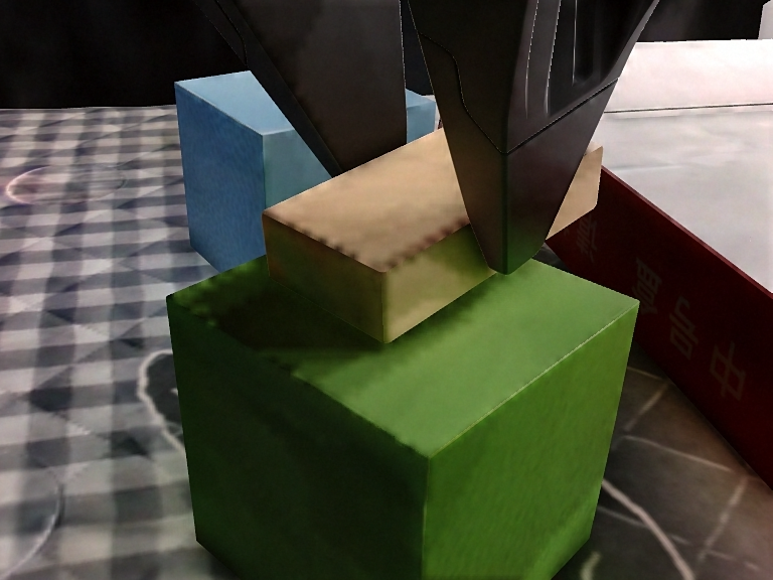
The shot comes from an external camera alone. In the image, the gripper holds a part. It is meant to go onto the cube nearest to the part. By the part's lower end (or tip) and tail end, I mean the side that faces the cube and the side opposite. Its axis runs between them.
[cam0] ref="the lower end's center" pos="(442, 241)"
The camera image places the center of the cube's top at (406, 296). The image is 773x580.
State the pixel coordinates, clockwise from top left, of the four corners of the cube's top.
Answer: (162, 294), (392, 199), (642, 298), (428, 460)

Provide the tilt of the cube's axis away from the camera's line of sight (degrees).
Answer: 60 deg

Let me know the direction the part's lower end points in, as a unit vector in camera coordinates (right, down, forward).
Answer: [0.03, 0.83, 0.56]

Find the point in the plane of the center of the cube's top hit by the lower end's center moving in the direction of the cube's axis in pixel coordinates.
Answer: (440, 261)

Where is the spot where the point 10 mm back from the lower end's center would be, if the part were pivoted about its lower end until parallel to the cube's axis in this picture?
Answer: (445, 192)

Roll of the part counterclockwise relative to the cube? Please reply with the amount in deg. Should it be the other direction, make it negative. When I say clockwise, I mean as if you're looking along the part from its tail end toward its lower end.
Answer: -2

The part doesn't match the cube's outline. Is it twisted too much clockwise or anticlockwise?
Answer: clockwise

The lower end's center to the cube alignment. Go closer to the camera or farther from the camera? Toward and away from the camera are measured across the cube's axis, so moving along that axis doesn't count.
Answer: closer

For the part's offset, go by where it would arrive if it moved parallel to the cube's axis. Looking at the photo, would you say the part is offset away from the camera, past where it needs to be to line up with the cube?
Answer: Yes

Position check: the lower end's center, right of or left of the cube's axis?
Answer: right

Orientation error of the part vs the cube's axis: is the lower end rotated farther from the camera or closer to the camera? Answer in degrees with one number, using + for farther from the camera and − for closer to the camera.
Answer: 4

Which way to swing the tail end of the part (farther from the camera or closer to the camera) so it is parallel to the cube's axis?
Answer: farther

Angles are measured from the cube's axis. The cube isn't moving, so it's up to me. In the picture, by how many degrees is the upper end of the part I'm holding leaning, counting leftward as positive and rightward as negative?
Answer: 3°

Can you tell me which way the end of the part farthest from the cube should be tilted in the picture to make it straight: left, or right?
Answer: Right

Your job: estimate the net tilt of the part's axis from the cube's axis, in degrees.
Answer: 5 deg
